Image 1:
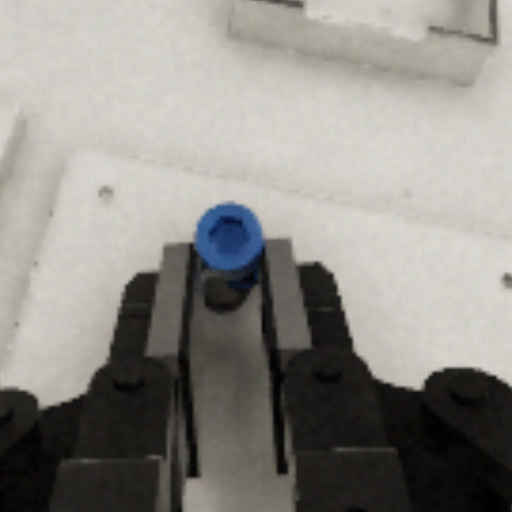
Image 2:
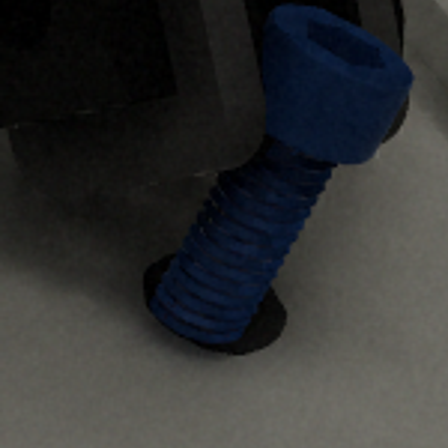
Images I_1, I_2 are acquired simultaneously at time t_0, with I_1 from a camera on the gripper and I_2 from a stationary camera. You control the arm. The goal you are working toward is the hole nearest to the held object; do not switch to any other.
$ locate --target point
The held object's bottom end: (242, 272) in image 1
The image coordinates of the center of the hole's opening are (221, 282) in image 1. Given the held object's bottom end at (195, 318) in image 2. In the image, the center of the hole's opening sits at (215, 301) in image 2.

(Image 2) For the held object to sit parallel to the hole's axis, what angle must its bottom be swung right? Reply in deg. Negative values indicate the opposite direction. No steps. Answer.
3
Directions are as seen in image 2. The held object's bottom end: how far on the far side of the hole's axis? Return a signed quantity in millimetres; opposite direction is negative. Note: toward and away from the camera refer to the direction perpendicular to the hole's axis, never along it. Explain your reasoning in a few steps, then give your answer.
Image 2: bottom at (195, 318), hole at (215, 301)
Image 1: bottom at (242, 272), hole at (221, 282)
Let g be the gap along the axis, d the offset away from image 2's camera, and s the offset to the right in image 2
s ≈ -0.9 mm
In image 2 it looks -1.9 mm out along the axis: 0.78 g + 0.63 d = -1.9
In image 1 it looks 3.2 mm out along the axis: 0.31 g - 0.74 d + 0.6 s = 3.2
Solving: g = 1.2 mm, d = -4.5 mm
Answer: -4.5
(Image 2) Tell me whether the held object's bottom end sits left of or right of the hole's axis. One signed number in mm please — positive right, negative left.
-0.9
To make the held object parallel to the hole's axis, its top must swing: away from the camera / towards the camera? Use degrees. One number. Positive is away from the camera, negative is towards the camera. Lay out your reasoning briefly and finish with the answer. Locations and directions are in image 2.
Bottom at (195, 318)
20 mm back along its center line: (301, 128)
If it were straight, that would be at (278, 145)
The difference has a component of 29.6 px away from the camera
At about 6.74 px/mm, that's 29.6 / 6.74 = 4.4 mm
Its top leans asin(4.4 / 20) = 13° that way, so its bottom points towards the camera
Answer: -13
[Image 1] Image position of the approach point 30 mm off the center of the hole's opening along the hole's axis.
(236, 231)
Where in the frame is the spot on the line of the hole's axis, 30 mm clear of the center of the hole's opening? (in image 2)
(340, 41)
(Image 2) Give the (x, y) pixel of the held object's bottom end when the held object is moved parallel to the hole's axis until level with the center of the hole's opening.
(191, 328)
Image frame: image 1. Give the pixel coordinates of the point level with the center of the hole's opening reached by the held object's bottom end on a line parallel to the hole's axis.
(241, 274)
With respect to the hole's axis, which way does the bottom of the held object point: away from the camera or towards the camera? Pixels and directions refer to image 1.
Away
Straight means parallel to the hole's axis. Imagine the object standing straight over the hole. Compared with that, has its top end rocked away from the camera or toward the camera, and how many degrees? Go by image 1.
Toward the camera, 8 degrees.
